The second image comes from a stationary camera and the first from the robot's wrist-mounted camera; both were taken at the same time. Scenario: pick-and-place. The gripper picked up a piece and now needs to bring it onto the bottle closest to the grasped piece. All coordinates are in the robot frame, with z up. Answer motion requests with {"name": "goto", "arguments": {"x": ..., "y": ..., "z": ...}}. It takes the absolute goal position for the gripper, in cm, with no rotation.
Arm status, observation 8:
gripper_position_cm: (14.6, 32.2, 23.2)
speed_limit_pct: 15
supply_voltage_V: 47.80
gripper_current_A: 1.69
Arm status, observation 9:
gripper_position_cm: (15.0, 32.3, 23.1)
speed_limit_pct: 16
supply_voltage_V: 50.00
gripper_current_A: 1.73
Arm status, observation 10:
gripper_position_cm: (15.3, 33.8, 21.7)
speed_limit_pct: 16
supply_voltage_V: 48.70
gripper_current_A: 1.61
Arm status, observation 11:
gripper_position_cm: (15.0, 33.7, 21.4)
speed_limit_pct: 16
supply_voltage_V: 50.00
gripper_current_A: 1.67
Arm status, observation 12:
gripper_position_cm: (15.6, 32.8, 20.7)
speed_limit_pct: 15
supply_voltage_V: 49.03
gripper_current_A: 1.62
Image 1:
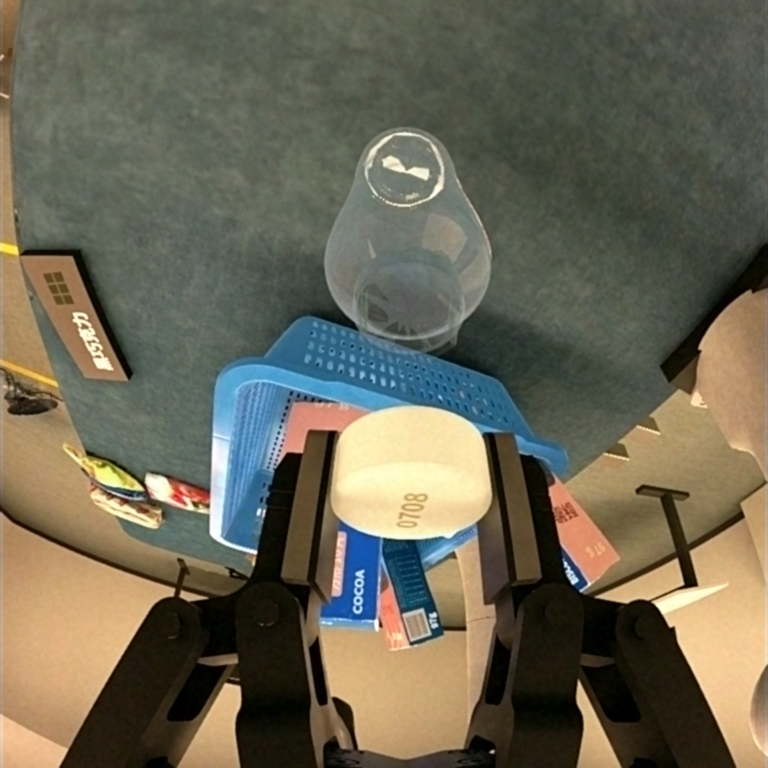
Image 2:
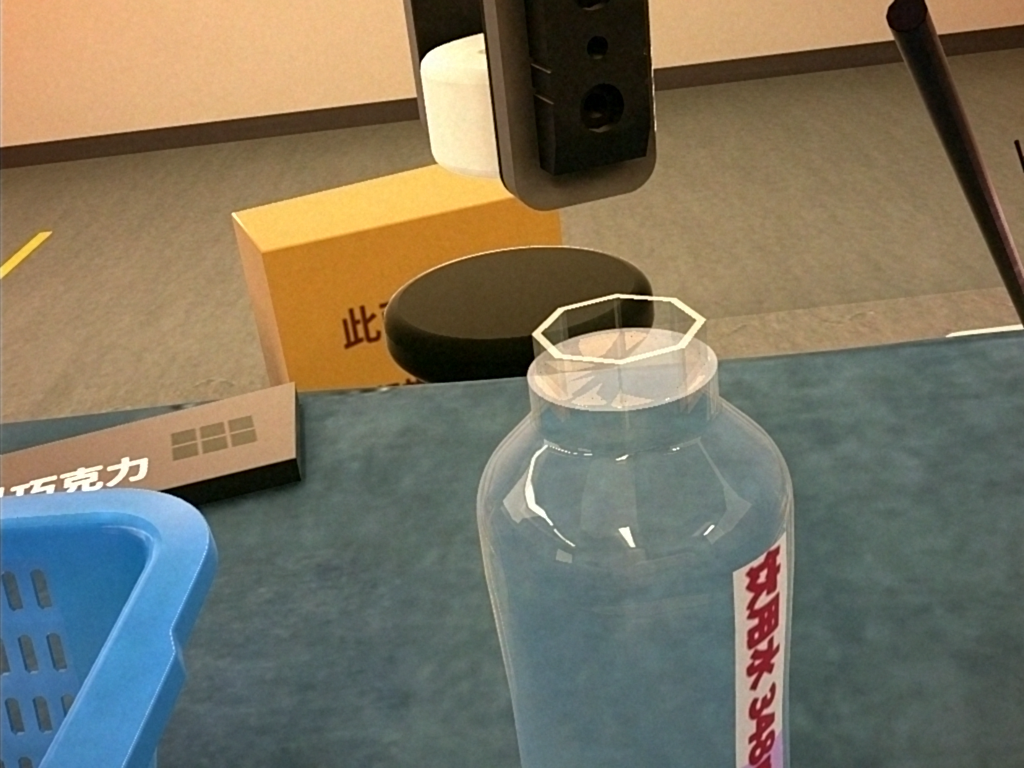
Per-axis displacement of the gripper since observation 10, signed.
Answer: (0.3, -1.0, -1.0)
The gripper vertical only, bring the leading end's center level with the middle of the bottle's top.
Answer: {"name": "goto", "arguments": {"x": 15.6, "y": 32.8, "z": 17.3}}
